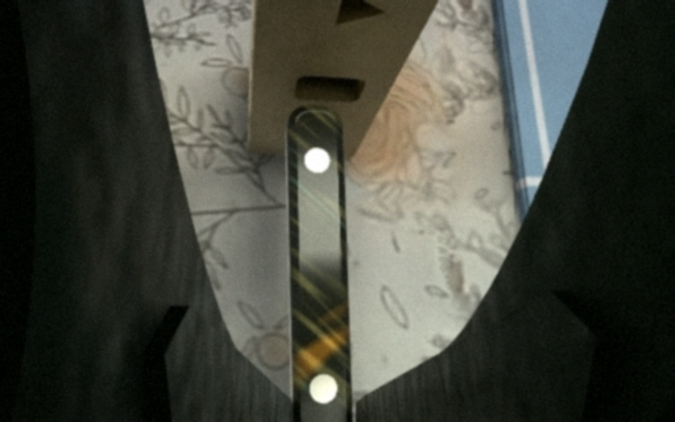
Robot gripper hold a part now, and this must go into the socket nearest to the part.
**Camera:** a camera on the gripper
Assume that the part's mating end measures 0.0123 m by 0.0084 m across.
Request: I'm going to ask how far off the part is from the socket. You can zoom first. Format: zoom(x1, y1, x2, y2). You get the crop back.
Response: zoom(150, 50, 470, 370)
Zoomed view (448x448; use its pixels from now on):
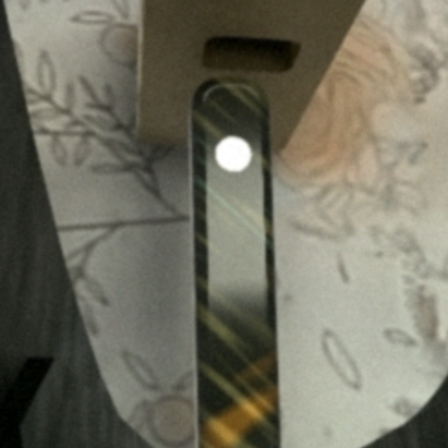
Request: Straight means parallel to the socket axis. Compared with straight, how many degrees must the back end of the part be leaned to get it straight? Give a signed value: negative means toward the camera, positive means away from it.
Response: -4°
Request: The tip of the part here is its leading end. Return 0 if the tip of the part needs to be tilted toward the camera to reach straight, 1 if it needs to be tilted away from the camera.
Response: 1
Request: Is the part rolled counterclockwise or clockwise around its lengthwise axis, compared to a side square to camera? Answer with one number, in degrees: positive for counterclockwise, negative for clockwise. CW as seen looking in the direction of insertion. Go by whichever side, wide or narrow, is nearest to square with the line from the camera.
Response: -7
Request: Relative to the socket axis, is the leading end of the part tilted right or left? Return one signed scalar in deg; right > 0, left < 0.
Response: -1
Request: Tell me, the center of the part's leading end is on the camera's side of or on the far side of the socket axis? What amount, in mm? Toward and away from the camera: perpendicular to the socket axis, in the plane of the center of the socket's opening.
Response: far side, 3 mm
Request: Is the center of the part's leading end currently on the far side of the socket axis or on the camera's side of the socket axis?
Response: far side
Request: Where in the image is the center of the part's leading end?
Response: (228, 83)
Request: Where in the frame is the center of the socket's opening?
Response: (250, 55)
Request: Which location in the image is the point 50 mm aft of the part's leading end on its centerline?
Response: (236, 405)
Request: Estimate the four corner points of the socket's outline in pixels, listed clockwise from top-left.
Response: (206, 34), (304, 40), (289, 73), (200, 68)
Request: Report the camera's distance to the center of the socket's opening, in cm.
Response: 12.5 cm
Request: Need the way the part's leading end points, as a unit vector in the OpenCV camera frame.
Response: [-0.03, -0.98, 0.20]
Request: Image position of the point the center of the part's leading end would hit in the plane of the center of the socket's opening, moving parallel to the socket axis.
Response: (227, 63)
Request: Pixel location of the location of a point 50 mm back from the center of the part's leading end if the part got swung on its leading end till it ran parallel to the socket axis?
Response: (233, 405)
